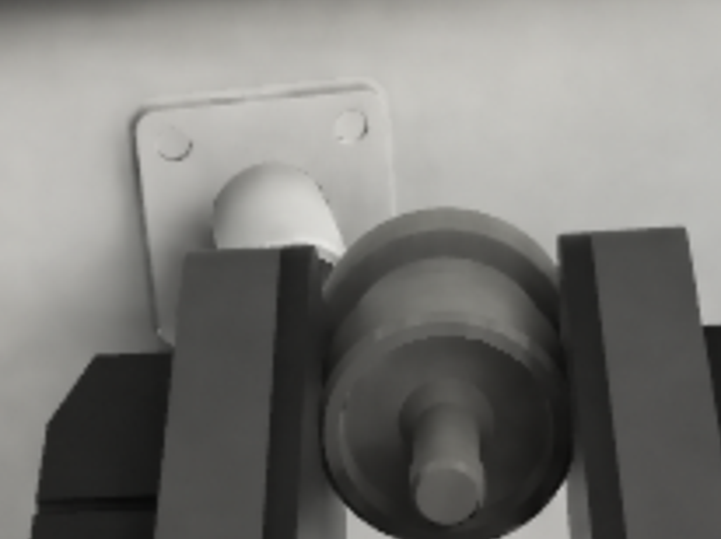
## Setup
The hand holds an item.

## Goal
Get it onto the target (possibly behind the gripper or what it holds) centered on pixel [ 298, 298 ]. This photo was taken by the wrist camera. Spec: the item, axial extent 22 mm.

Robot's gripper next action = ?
Swing the item's tail end 10° right and 4° away from the camera, pivoting on its leading end. Move the item 7.6 mm left and 3.3 mm away from the camera. Then slide it straight on.
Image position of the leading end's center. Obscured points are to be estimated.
(445, 327)
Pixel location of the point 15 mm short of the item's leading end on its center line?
(446, 435)
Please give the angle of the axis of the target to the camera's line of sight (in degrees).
23
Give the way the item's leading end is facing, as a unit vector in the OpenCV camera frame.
[-0.03, -0.45, 0.89]
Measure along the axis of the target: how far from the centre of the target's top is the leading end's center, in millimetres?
20.1 mm
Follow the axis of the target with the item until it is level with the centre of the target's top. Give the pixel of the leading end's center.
(388, 210)
